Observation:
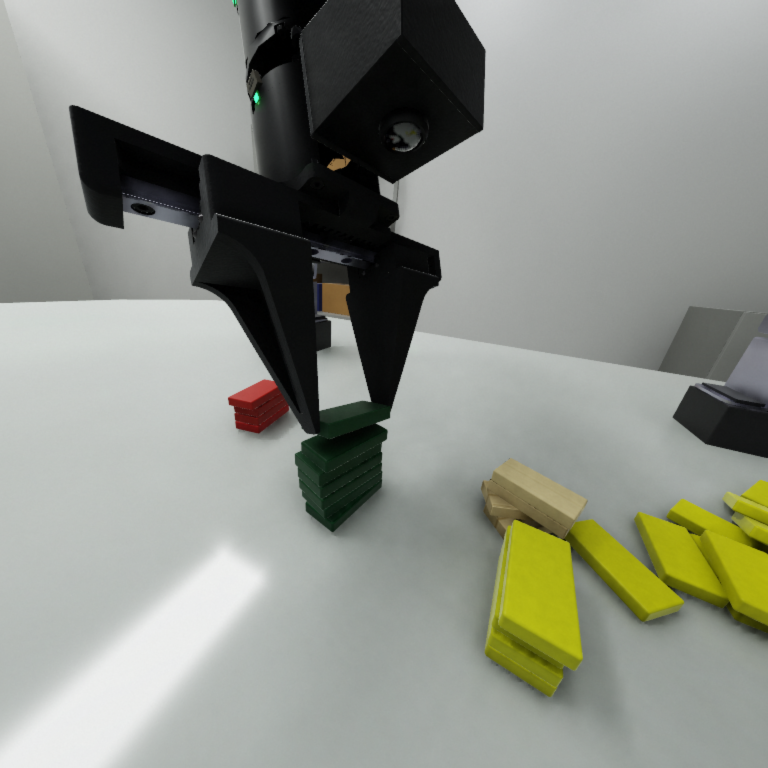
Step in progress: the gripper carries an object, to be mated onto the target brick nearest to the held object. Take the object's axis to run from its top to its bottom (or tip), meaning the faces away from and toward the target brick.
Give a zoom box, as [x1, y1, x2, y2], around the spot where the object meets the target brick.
[280, 340, 440, 500]
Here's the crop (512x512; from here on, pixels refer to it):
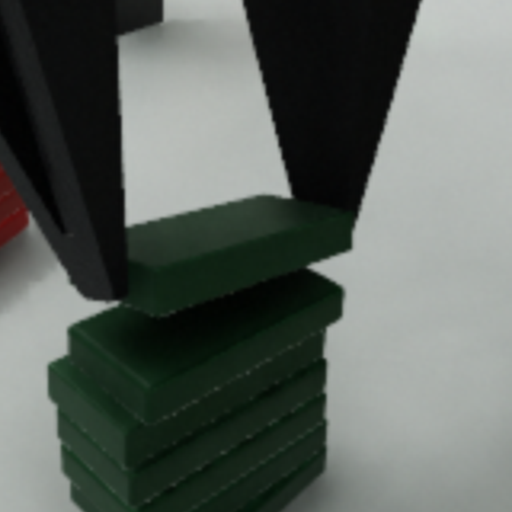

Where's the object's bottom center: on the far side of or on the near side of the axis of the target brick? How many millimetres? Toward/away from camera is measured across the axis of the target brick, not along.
0 mm

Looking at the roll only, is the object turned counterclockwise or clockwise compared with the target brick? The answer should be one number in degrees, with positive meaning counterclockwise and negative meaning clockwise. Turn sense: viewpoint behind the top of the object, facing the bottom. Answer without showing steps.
1

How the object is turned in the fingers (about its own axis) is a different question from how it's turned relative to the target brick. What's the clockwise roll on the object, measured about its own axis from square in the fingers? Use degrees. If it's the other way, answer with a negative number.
-6

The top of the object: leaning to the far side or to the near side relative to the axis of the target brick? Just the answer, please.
Far side

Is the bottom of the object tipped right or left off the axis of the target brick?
Right
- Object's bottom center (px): (220, 266)
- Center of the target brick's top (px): (214, 304)
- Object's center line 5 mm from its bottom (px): (219, 236)
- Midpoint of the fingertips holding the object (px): (228, 267)
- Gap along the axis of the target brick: 7 mm
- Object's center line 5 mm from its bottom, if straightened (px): (221, 239)
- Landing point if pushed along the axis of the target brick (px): (218, 304)
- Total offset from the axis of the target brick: 1 mm
